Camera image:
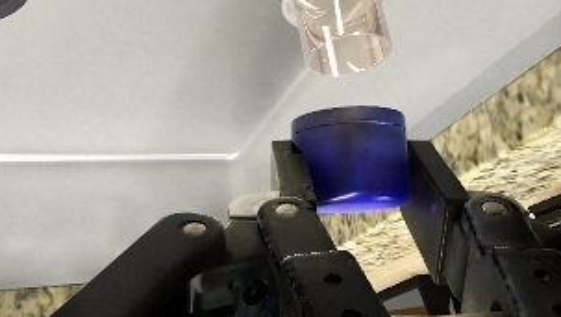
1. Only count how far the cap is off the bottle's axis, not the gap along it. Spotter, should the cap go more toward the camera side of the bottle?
No

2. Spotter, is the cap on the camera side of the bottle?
Yes

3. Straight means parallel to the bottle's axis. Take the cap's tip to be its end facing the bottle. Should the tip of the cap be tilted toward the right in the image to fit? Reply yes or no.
no

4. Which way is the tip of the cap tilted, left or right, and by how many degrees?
Right, 8.0 degrees

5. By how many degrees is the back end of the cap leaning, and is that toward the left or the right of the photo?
8.0°, toward the left.

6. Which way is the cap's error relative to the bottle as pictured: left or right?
Left

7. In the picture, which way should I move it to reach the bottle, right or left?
right

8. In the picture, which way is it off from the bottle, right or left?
left

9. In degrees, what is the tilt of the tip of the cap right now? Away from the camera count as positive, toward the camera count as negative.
-8.3°

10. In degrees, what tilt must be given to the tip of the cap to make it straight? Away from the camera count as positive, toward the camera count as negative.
+8.3°
